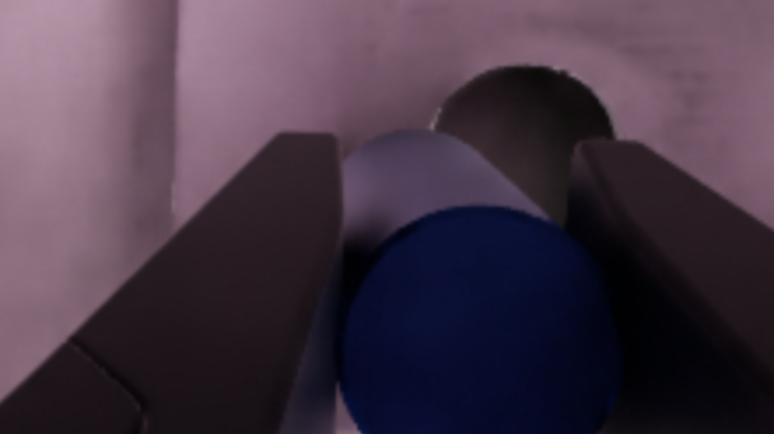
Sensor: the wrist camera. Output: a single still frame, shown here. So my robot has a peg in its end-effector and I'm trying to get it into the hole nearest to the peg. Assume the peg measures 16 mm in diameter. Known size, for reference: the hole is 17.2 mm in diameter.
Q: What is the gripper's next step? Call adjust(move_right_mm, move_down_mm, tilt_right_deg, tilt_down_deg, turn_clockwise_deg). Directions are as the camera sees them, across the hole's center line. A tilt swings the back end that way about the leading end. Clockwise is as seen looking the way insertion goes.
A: adjust(9.3, -4.7, -7, -1, 0)

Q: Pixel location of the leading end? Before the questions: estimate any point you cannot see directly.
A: (414, 222)

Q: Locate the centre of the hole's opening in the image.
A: (525, 165)

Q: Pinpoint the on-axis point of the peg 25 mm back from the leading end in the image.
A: (440, 273)

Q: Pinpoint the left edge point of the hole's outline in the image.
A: (423, 164)

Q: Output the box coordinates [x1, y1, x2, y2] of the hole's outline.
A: [425, 64, 628, 266]

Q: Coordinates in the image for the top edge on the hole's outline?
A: (525, 63)

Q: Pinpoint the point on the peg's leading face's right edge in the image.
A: (509, 222)

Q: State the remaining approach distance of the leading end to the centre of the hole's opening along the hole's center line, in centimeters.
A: Unclear when looking along the axis: roughly 0.00 to 1.30 cm. A side view would settle it.

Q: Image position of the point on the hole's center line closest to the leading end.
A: (526, 168)

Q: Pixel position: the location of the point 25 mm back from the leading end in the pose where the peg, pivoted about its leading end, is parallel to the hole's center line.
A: (397, 264)

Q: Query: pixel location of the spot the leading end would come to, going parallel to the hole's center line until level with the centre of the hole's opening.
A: (416, 218)
